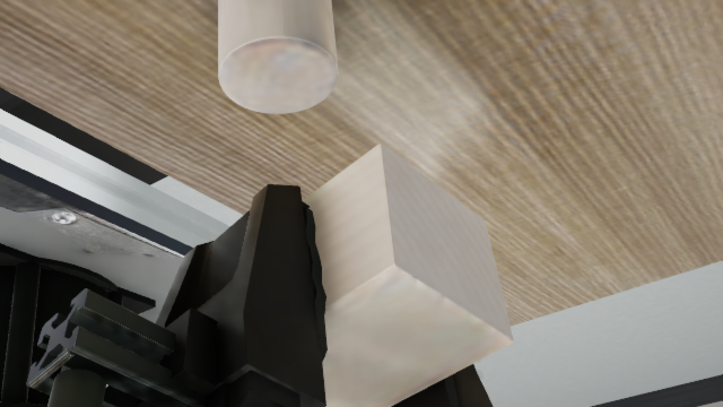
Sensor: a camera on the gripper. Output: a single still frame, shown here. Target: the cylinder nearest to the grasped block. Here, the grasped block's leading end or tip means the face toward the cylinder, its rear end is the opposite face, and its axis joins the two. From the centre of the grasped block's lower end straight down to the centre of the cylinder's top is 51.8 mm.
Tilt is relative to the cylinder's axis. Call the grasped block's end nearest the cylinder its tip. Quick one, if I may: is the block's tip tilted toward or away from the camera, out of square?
Away
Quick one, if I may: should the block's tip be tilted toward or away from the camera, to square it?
Toward
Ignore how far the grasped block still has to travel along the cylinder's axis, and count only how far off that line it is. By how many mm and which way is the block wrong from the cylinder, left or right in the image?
6.7 mm right
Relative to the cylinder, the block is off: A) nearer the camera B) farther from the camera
A
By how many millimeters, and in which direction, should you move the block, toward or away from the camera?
5.2 mm away from the camera
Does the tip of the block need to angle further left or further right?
Further left
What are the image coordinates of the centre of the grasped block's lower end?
[320, 260]
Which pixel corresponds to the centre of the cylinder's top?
[279, 79]
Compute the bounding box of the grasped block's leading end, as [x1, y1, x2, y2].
[168, 138, 486, 353]
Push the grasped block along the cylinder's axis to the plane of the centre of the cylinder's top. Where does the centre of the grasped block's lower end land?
[306, 63]
